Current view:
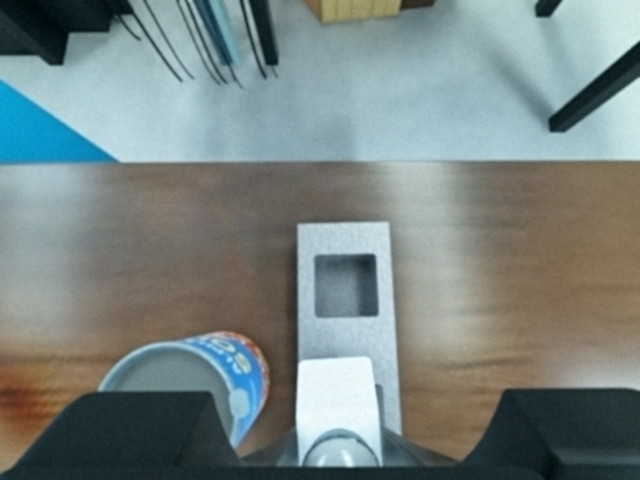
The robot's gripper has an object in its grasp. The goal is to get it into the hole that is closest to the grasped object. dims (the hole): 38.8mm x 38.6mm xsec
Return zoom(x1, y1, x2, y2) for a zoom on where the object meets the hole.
zoom(220, 250, 440, 470)
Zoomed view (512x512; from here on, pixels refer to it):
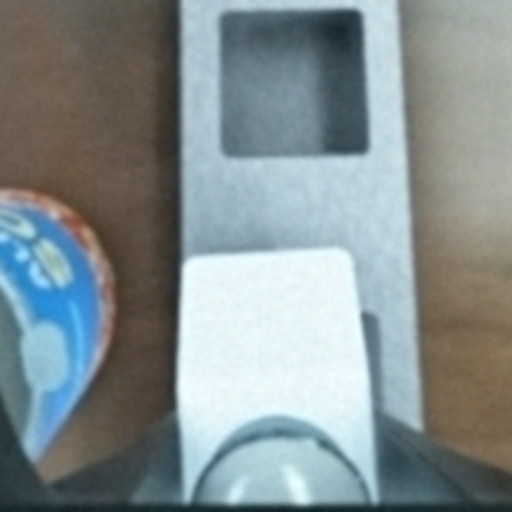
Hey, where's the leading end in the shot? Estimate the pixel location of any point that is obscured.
(271, 334)
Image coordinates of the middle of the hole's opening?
(303, 397)
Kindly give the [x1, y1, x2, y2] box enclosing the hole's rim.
[222, 311, 388, 486]
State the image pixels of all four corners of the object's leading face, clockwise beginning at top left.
(184, 257), (347, 247), (360, 413), (195, 422)
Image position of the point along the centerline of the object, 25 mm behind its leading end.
(274, 388)
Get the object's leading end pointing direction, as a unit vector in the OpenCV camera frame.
[0.03, 0.04, 1.00]
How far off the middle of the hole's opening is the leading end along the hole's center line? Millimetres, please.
16 mm
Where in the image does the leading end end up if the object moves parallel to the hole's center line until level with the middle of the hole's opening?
(270, 318)
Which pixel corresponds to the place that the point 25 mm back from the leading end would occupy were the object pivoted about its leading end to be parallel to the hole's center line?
(274, 367)
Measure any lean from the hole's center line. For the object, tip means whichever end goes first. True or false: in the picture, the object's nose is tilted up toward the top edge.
True
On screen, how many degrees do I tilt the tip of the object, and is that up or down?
9.0°, down
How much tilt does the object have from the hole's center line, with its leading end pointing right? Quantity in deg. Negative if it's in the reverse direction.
-0.1
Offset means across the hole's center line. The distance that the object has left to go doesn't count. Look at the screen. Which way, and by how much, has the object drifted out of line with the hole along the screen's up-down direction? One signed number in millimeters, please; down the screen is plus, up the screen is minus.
-18 mm
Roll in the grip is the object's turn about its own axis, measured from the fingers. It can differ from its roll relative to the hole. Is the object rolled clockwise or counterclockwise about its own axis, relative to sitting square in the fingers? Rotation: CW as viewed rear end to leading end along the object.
Counterclockwise
